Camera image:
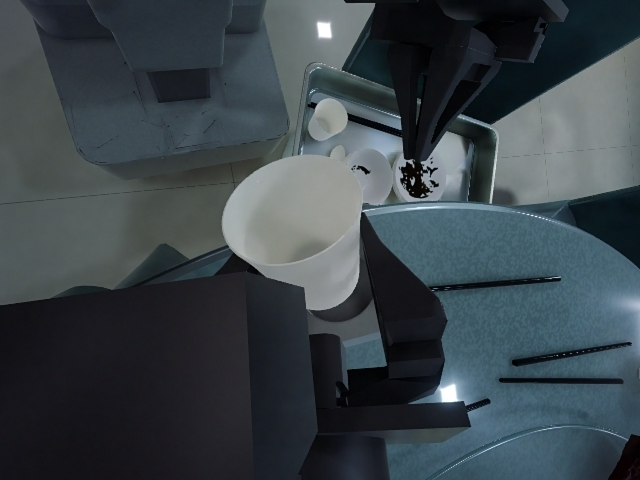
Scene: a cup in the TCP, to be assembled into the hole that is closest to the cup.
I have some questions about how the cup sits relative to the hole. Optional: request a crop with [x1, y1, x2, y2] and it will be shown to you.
[210, 180, 450, 420]
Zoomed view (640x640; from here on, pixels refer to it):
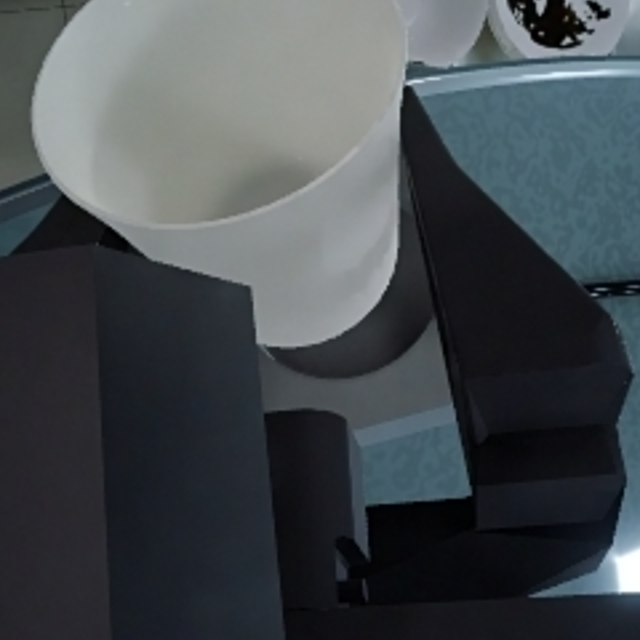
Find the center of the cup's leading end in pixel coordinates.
x=296, y=254
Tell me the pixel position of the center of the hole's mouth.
x=335, y=271
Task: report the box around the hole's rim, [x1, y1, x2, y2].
[234, 174, 442, 379]
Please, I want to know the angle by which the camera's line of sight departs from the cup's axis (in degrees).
31 deg
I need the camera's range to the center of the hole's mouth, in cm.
22.1 cm
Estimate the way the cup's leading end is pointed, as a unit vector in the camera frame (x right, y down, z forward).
[0.21, 0.57, 0.80]
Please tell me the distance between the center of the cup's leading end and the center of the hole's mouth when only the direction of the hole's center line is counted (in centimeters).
2.79 cm
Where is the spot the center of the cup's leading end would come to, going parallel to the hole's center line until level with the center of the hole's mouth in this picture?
x=317, y=284
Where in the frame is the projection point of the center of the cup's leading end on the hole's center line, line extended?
x=317, y=239
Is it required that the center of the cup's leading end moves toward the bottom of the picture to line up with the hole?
No
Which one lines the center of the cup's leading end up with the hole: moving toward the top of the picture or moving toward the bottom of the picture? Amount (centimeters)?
Up, 0.36 cm
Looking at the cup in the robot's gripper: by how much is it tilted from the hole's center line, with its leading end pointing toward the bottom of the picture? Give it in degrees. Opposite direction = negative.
+10
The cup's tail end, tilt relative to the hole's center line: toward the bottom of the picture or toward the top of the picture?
Up
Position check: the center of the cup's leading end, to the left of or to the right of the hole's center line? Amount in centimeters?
Left, 0.51 cm
